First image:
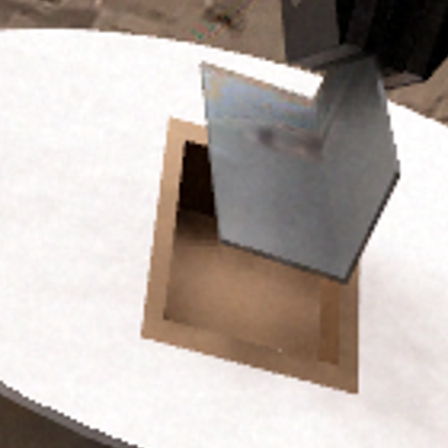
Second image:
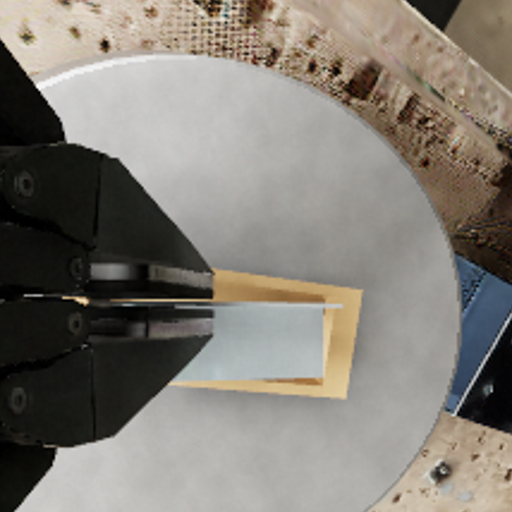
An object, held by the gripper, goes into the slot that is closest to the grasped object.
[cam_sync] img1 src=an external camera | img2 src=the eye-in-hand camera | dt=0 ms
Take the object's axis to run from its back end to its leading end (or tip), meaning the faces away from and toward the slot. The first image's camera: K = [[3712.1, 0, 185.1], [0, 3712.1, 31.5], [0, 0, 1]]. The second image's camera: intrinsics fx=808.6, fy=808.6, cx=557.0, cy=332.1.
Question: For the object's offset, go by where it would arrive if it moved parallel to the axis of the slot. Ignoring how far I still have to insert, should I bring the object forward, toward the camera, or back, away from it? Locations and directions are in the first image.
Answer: I should bring it forward.
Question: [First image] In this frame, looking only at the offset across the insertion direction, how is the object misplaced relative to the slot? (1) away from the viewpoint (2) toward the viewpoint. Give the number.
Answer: 1
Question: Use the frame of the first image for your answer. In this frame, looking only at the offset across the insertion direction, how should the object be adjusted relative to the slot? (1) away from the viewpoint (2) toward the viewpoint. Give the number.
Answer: 2
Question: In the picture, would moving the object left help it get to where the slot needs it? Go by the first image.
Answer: No
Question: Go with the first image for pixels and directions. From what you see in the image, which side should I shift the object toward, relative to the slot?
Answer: The right
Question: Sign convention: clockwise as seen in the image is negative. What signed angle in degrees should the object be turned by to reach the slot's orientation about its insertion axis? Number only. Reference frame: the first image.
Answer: -7
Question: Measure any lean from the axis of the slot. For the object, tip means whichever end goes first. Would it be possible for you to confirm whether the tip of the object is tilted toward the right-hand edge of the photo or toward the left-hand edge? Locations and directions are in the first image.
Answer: It is tilted toward the left-hand edge.
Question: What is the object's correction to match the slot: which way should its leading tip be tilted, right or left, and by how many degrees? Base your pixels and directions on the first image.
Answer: Right, 7 degrees
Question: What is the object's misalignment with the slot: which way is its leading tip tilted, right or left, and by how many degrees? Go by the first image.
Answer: Left, 7 degrees
